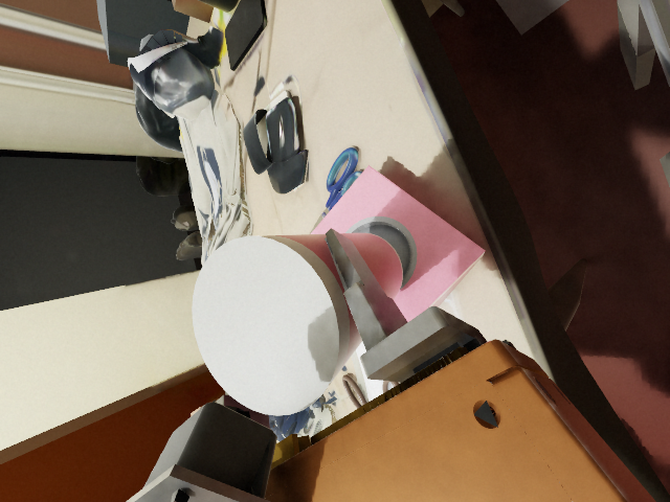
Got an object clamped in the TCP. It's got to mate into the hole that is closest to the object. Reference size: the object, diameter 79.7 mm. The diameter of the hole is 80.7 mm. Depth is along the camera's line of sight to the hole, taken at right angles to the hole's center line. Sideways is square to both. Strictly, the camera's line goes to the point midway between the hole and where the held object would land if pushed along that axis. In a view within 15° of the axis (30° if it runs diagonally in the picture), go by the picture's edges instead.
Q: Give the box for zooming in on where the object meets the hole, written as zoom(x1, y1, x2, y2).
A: zoom(220, 100, 500, 380)
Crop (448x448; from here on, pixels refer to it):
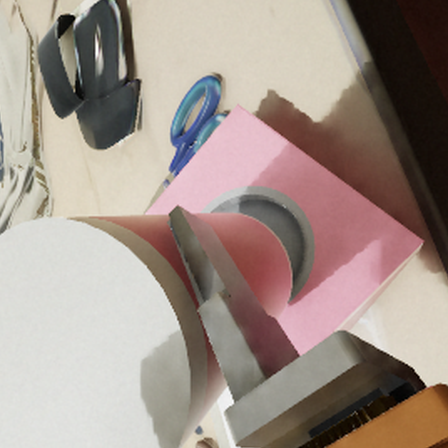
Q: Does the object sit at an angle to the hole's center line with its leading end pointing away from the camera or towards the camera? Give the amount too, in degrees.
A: away, 7°
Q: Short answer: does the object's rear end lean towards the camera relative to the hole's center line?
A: yes
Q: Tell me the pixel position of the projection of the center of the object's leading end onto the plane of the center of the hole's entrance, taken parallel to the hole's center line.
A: x=242, y=280
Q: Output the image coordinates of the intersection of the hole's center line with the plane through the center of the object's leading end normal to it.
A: x=232, y=241
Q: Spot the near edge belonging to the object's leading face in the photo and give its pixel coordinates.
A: x=288, y=301
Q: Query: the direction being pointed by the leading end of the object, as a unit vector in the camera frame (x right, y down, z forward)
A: [0.39, -0.07, 0.92]
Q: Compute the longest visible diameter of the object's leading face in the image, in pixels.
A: 127 px
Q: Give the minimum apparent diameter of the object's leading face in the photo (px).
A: 119 px
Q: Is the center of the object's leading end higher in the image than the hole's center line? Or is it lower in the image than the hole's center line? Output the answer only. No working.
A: lower
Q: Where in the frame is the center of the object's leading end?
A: x=227, y=275
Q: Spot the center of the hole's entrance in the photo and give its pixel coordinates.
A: x=246, y=249
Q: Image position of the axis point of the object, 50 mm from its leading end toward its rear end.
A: x=199, y=290
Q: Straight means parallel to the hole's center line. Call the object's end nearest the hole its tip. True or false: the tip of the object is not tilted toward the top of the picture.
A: False
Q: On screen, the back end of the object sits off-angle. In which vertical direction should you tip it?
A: Up
